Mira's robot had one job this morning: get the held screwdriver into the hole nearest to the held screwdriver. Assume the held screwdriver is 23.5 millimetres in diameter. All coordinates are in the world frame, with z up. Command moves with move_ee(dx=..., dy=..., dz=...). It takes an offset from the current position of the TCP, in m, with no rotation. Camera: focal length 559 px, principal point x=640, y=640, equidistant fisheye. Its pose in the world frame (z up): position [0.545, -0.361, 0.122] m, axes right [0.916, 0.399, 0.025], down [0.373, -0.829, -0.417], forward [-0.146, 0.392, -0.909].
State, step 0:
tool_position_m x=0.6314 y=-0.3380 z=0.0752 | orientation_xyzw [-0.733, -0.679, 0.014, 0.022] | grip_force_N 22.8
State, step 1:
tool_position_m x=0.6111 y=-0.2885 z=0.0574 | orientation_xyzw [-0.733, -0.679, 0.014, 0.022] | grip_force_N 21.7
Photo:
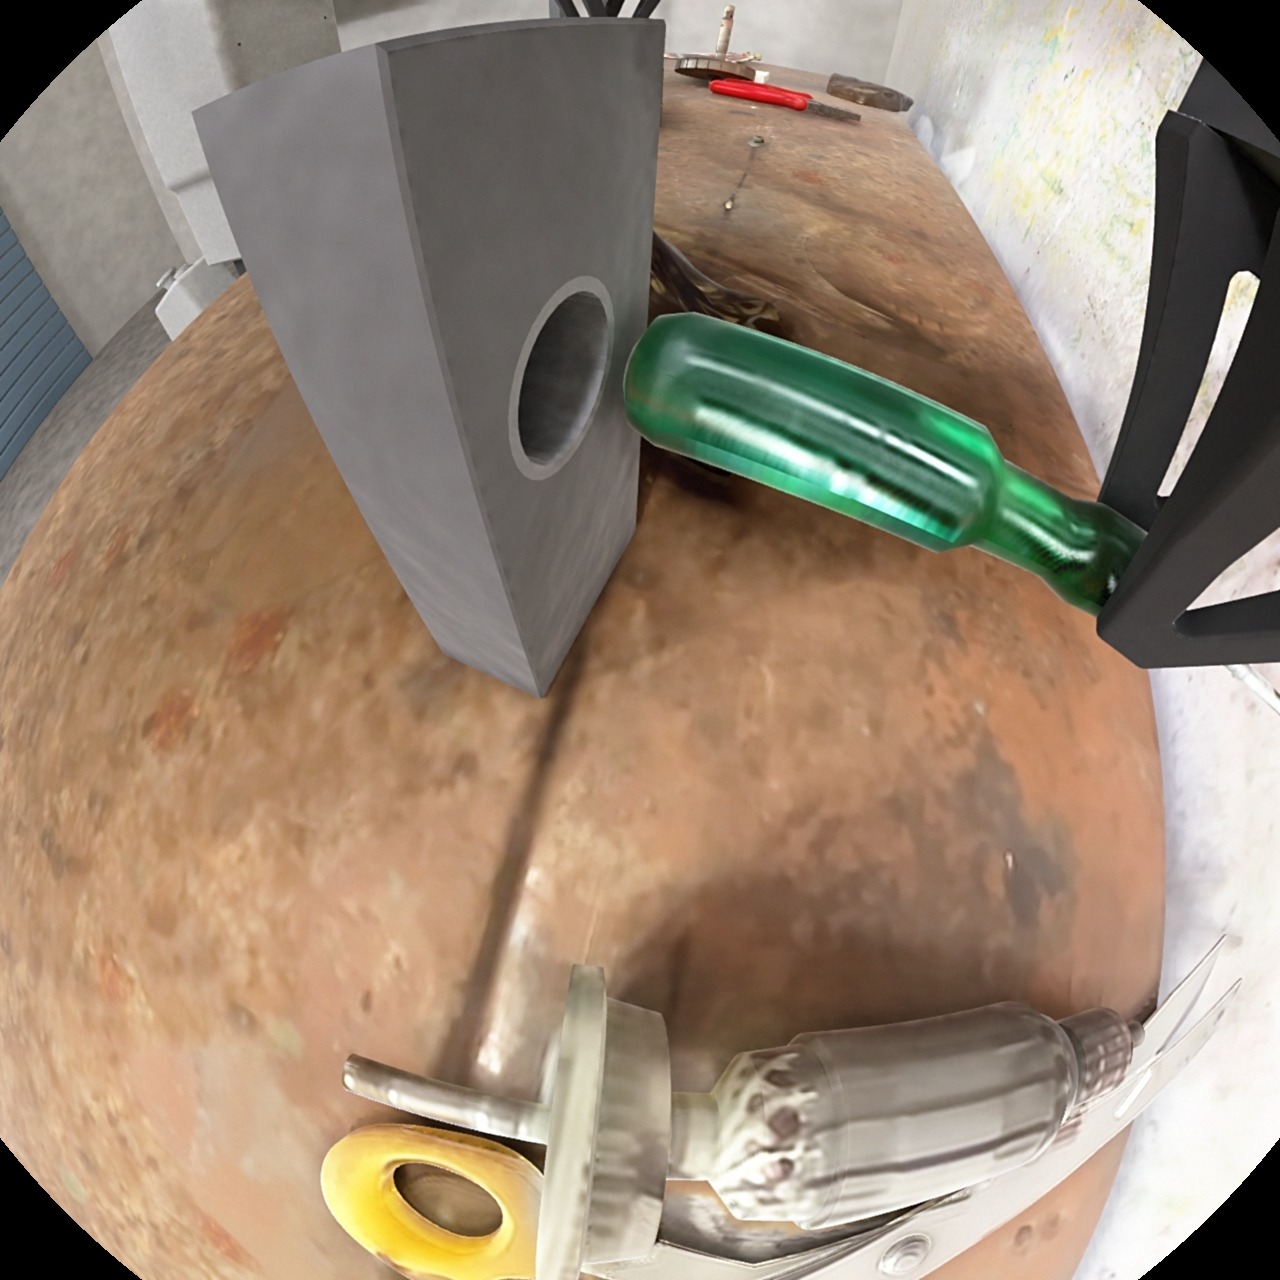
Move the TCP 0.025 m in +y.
move_ee(dx=0.0000, dy=0.0250, dz=0.0000)
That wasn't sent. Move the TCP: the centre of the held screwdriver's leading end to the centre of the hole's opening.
move_ee(dx=-0.0031, dy=-0.0159, dz=0.0077)
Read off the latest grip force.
21.7 N
